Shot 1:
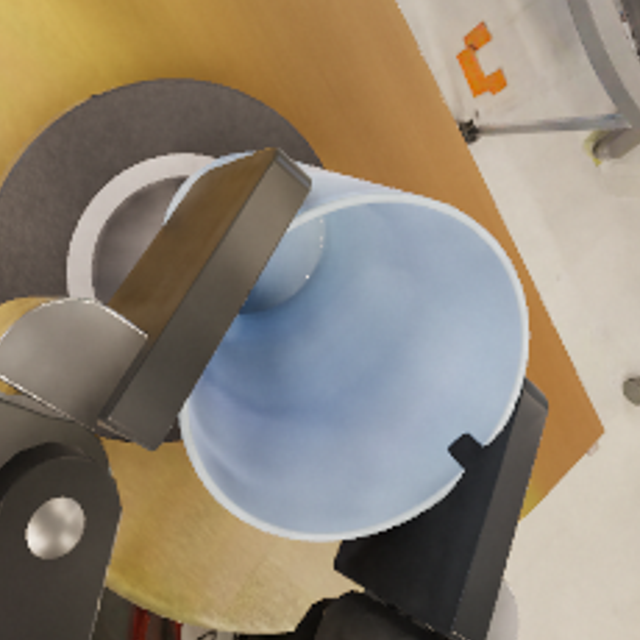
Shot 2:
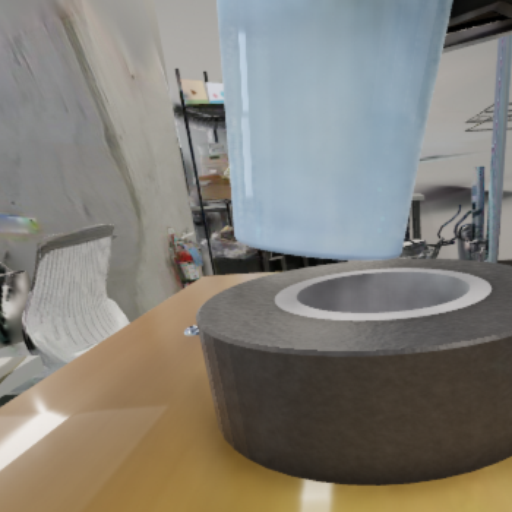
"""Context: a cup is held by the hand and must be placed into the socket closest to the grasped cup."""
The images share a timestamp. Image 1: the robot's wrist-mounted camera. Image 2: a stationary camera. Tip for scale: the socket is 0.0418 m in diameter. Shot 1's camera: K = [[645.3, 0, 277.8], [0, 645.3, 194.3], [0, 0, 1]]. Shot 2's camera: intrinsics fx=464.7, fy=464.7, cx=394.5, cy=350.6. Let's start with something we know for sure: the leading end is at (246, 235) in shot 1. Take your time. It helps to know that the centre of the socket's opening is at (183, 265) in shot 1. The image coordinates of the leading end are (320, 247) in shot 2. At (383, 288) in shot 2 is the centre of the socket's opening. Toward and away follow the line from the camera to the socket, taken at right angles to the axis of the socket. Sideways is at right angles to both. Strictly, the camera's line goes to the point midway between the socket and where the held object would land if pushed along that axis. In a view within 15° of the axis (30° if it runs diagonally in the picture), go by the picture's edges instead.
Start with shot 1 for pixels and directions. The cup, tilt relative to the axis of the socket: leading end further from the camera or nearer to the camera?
Further

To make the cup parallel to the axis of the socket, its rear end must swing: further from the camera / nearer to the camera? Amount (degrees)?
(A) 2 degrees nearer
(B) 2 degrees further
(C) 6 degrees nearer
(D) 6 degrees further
B

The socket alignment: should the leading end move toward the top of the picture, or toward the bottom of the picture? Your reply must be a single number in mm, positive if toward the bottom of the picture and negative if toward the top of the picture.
13.0

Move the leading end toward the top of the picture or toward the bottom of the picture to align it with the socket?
Down

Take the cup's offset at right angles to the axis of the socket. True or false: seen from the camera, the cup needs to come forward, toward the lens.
True

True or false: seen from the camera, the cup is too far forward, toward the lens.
False
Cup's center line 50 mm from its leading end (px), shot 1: (326, 326)
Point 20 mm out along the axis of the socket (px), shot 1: (209, 284)
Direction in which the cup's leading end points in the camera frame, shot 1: [-0.29, -0.22, 0.93]
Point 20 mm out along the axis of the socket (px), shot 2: (378, 203)
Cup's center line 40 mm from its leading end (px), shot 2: (332, 52)
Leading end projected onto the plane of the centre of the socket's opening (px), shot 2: (325, 292)
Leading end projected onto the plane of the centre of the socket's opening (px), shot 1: (230, 228)
